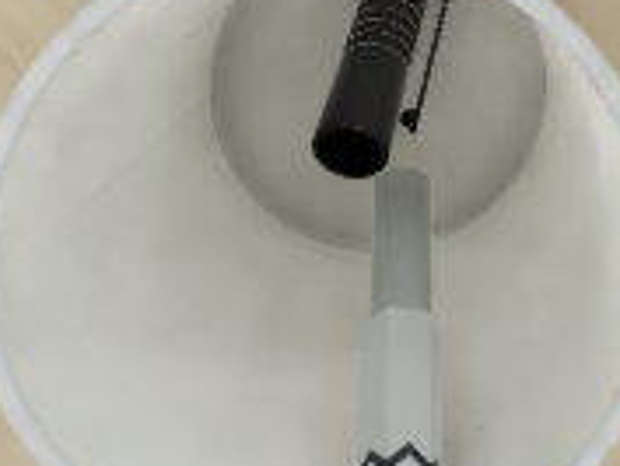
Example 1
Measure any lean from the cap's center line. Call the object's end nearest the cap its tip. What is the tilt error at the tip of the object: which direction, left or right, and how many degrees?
Left, 10°
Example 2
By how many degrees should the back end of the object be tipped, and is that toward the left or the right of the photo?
10°, toward the left.
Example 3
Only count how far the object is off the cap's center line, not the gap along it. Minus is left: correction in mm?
-9.2 mm
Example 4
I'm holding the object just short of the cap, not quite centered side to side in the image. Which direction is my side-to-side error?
Rightward.
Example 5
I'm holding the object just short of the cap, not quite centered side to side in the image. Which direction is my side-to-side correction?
Leftward.
